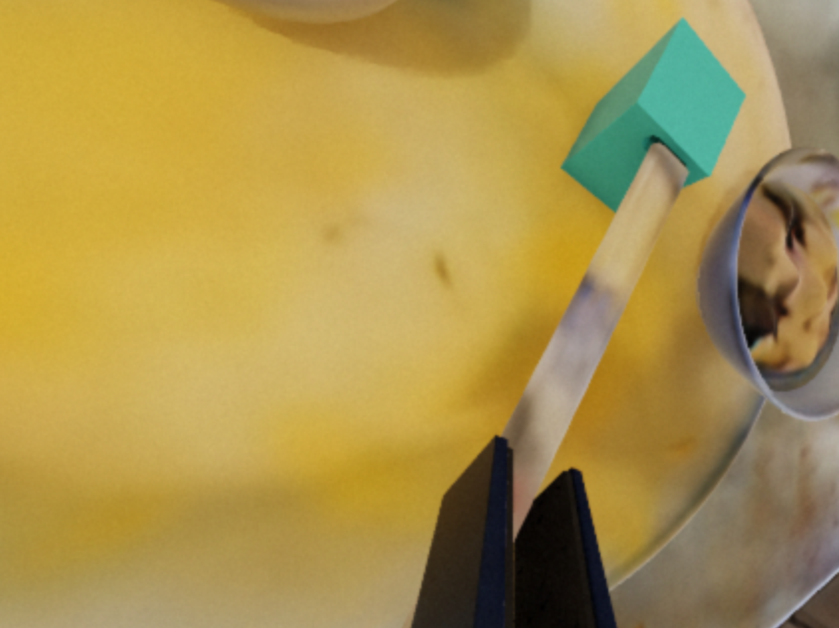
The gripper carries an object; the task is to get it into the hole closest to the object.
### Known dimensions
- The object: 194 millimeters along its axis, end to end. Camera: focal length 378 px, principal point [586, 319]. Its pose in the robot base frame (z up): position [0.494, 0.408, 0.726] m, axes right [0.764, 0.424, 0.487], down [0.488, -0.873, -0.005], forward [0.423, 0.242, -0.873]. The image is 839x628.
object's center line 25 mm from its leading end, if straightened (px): [642, 216]
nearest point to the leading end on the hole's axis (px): [662, 160]
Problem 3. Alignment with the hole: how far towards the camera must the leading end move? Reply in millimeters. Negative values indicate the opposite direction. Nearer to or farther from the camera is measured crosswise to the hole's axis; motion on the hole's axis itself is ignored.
-1.3
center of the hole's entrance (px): [664, 156]
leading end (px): [669, 160]
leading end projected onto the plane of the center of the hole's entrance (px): [671, 156]
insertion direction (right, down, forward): [0.42, -0.87, 0.24]
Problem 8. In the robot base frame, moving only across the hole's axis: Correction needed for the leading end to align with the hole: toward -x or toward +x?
-x
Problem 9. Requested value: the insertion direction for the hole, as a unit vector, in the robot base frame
[0.00, 1.00, 0.00]
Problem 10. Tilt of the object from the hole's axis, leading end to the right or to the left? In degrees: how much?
right, 1°
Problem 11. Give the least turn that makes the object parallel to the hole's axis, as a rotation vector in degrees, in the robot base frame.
[0, 0, 1]
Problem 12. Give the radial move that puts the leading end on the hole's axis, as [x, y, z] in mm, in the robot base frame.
[-1.5, 0.0, -2.2]
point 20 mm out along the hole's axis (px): [643, 199]
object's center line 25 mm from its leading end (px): [642, 215]
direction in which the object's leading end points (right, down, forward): [0.43, -0.87, 0.24]
